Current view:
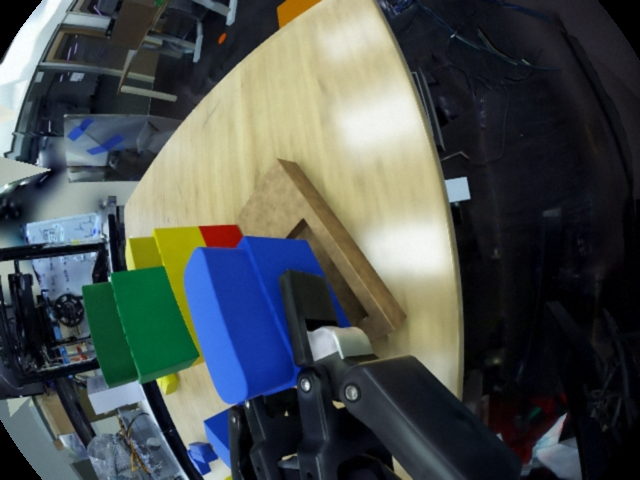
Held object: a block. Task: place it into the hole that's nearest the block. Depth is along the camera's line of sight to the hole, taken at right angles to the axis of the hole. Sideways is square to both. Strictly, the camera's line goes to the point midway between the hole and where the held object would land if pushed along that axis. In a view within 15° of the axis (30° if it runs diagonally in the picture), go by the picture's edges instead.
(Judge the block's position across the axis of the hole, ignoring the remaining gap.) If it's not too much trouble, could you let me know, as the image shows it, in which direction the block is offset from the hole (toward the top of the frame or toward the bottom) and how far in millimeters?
Toward the bottom of the frame, 12.7 mm
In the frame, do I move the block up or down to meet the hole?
up
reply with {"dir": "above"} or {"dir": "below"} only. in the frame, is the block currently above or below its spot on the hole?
{"dir": "below"}
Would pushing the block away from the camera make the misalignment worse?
No
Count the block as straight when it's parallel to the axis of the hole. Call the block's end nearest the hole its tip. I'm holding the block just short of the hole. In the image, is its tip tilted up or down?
Down
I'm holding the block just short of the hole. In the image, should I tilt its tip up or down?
Up
